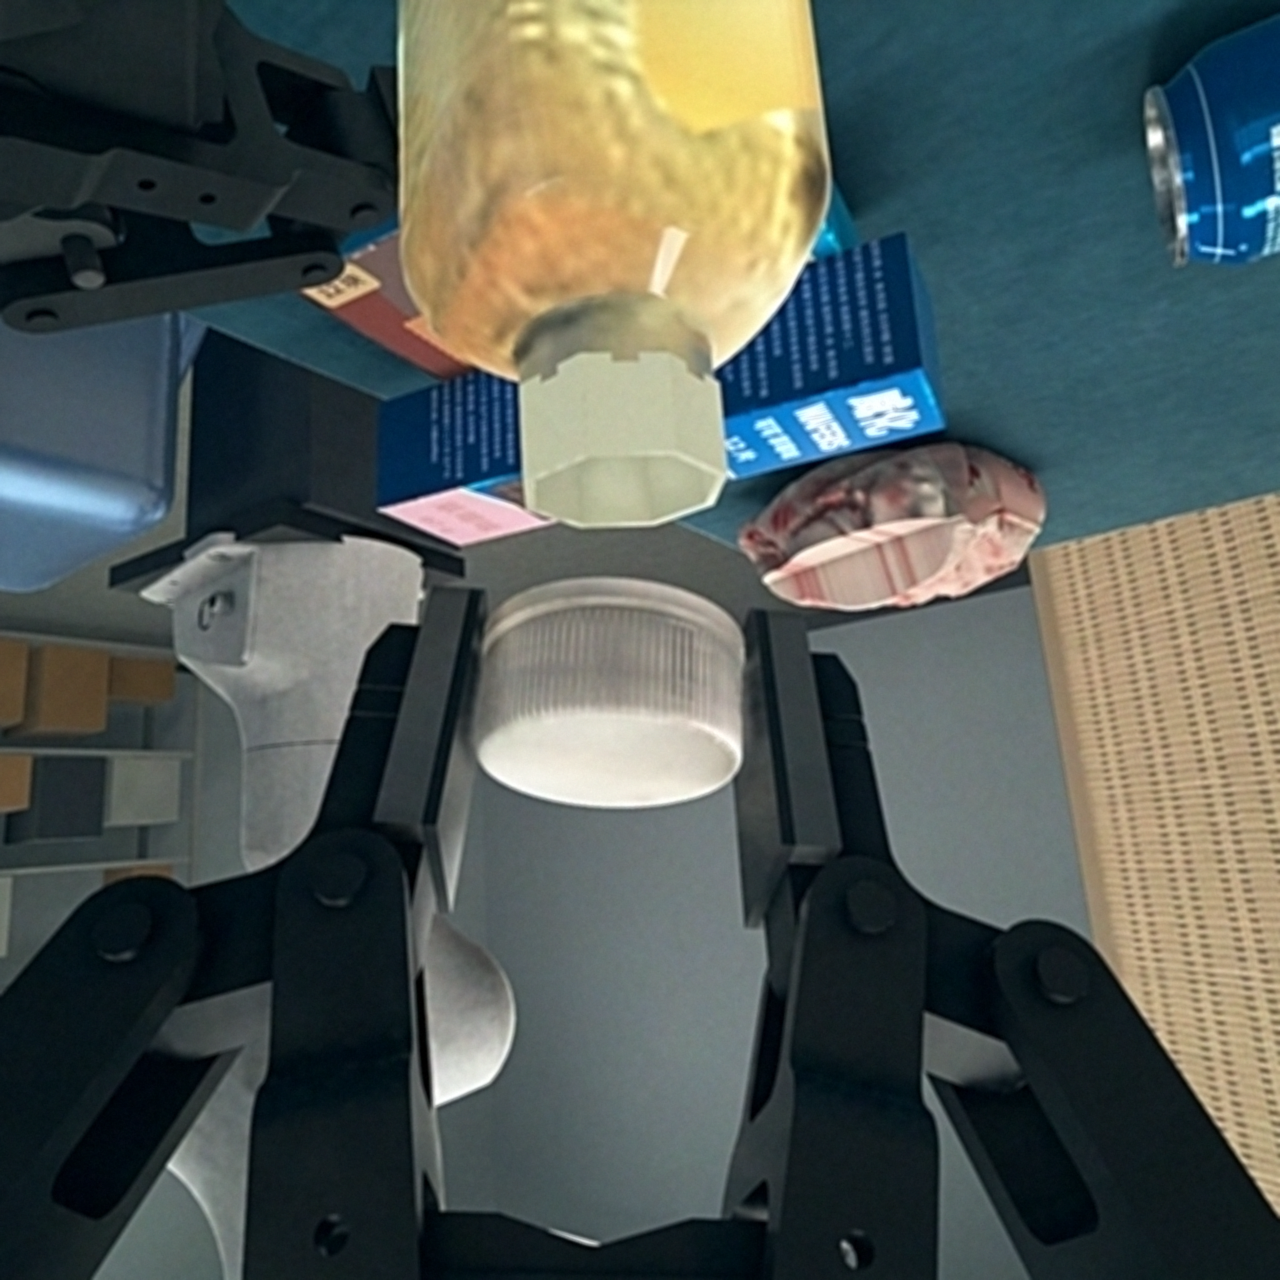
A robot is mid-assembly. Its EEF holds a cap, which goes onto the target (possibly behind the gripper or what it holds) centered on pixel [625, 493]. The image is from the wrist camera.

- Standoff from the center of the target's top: 23.1 mm
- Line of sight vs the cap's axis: 61 degrees
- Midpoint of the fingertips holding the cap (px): [612, 671]
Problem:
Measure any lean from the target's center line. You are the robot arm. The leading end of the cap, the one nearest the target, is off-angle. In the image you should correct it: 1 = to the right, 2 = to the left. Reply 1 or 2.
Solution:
2
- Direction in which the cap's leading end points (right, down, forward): [0.02, -0.87, 0.49]
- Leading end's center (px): [613, 647]
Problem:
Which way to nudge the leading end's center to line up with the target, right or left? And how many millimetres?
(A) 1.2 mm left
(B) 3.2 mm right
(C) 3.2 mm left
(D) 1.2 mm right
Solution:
B
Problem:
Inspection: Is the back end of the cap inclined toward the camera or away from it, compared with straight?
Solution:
The back end is inclined 17° toward the camera.
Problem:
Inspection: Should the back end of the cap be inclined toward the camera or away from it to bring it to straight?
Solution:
The back end should be inclined 17° away from the camera.
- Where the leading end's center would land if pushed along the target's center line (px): [603, 494]
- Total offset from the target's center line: 3.2 mm
